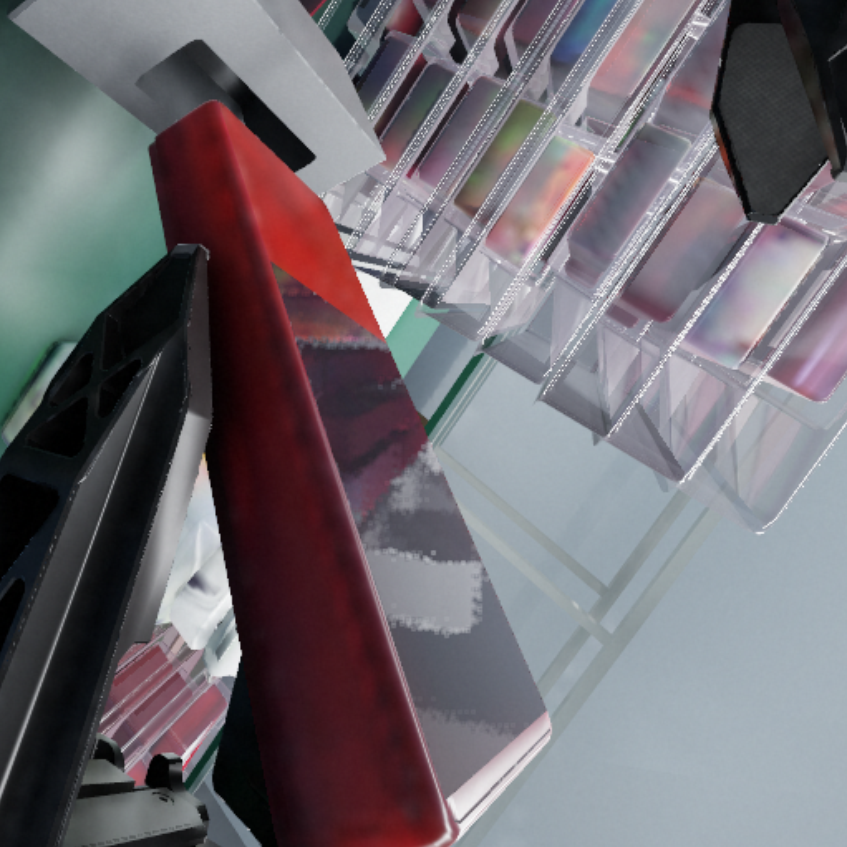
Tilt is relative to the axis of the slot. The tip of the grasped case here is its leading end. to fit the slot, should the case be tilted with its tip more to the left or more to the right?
right
